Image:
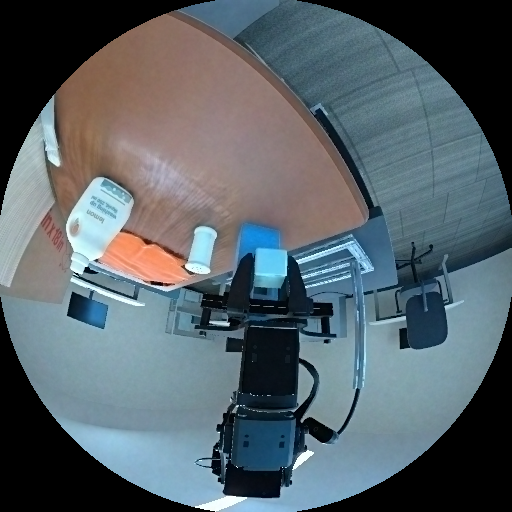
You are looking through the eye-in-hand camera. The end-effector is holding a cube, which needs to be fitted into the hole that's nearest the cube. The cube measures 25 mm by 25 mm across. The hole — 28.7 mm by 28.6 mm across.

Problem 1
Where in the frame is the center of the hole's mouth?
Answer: (258, 279)

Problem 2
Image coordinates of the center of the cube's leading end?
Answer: (268, 275)

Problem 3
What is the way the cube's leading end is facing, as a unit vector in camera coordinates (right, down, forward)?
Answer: [-0.03, 0.52, 0.86]

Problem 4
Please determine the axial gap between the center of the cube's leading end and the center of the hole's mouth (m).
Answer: 0.0165

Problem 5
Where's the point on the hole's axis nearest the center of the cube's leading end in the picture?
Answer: (263, 274)

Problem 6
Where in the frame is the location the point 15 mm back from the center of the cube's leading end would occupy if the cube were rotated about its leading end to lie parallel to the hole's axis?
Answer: (274, 269)

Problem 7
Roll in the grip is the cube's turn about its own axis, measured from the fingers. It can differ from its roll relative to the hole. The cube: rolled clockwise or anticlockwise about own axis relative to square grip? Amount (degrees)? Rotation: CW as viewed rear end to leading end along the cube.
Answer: 0.6° anticlockwise

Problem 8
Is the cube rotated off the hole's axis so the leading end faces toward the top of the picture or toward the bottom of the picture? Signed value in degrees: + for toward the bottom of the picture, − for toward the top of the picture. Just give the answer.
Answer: 6.5

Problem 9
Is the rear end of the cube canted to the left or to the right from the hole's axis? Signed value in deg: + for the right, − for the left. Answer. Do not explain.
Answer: -13.2

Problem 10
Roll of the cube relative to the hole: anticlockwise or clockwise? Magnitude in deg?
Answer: 0.0°
